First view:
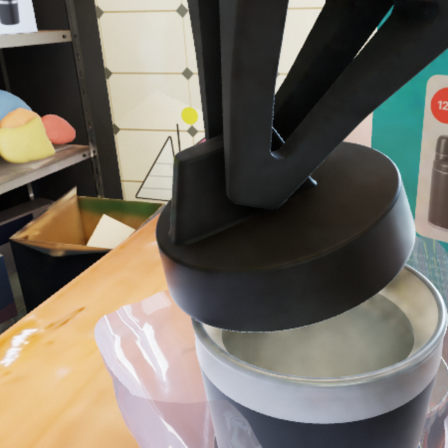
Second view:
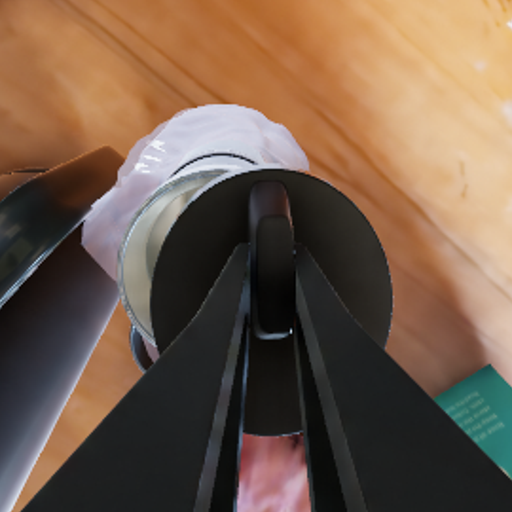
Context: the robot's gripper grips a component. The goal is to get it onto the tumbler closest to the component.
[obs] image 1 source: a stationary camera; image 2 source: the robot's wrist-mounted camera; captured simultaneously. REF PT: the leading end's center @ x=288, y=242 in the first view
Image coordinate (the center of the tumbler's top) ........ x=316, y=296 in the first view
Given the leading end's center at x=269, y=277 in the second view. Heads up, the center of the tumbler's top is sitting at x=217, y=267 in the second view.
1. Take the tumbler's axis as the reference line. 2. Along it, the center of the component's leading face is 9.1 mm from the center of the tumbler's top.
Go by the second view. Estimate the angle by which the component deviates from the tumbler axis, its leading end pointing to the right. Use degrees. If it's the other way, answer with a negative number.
1
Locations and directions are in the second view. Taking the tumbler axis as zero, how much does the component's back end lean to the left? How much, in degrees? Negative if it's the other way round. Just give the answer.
1
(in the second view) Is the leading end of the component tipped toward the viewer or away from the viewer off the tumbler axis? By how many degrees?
Away, 14°
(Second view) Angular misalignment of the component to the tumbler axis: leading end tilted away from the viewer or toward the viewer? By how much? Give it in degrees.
Away, 14°
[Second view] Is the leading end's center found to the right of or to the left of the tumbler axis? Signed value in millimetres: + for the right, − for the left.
17.5
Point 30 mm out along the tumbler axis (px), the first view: x=317, y=195
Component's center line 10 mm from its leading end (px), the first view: x=280, y=214
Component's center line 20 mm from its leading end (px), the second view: x=274, y=295
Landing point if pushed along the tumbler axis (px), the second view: x=266, y=264
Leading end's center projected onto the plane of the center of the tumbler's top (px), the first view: x=288, y=269
